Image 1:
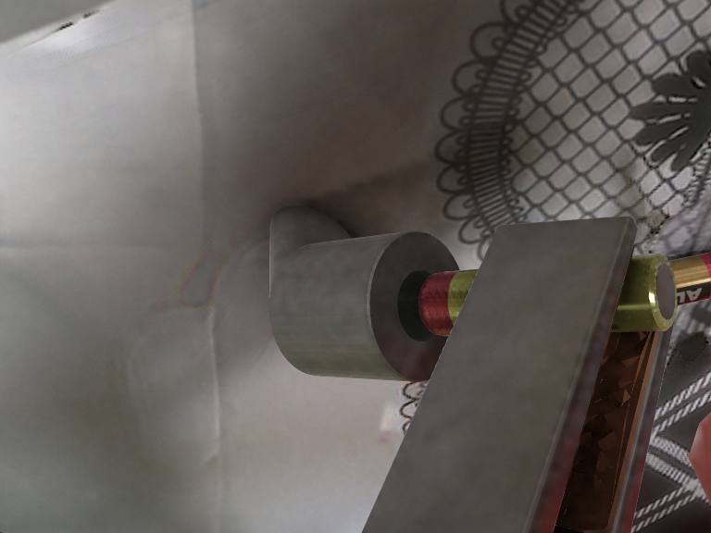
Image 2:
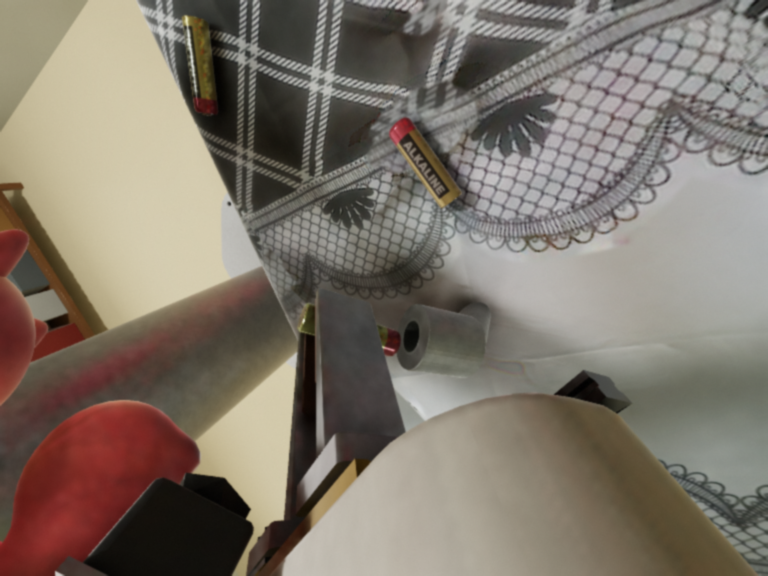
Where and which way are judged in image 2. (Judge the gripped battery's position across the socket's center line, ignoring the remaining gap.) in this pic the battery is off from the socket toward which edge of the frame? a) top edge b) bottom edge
b

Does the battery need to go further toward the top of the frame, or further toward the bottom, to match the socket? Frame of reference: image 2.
Further toward the top

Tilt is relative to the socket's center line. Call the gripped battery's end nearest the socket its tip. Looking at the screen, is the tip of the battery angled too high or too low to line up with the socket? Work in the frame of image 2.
Too low

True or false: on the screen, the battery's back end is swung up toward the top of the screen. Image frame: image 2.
True

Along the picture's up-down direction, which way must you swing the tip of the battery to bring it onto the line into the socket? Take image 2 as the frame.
Upward

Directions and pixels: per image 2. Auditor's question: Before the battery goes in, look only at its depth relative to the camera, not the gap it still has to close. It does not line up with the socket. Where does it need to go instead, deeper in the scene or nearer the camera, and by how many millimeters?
Nearer the camera, 0.7 mm

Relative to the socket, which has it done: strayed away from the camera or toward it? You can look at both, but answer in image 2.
away

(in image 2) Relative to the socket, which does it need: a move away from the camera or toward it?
toward
